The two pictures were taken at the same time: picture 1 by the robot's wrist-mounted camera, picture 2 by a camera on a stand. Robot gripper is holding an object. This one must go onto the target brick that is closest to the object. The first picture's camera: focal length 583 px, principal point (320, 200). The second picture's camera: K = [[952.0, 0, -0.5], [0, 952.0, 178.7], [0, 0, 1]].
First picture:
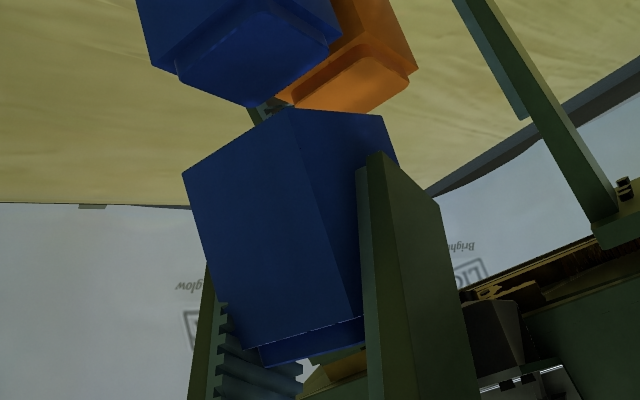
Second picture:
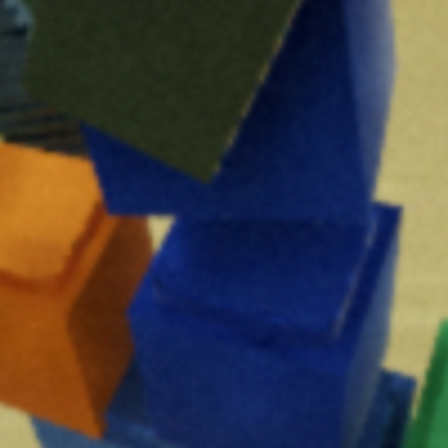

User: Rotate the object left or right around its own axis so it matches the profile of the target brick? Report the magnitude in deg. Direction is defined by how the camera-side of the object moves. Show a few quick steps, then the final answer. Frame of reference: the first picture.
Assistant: Across its leading end, its midline runs from (236, 170) to (339, 110)
Matched to the target brick, that would run from (229, 170) to (345, 111)
So it's rolled about 8° left
Final answer: Right, 8°

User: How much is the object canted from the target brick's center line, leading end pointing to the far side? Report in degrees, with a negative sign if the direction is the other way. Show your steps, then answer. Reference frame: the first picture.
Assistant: If it were straight, the object would be seen about 64° from end-on
It's seen about 74° from end-on
Its rear end leans 74 - 64 = 10° to the far side, so its leading end points to the near side
Final answer: -10
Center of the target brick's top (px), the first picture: (257, 66)
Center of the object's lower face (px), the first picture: (283, 143)
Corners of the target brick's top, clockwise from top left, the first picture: (171, 80), (262, 7), (336, 53), (252, 111)
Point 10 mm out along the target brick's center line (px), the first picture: (269, 103)
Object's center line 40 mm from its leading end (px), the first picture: (342, 324)
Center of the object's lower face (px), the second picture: (256, 140)
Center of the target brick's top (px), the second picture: (264, 238)
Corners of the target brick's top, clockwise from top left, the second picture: (209, 156), (384, 192), (332, 337), (143, 283)
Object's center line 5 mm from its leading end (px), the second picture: (250, 109)
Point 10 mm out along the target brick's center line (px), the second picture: (262, 192)
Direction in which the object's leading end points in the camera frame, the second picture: [0.30, 0.77, 0.56]
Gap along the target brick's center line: 20.0 mm
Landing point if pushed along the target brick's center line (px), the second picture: (260, 237)
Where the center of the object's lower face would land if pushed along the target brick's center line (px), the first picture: (258, 67)

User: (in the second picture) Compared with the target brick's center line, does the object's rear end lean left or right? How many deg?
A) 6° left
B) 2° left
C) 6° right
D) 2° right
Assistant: A
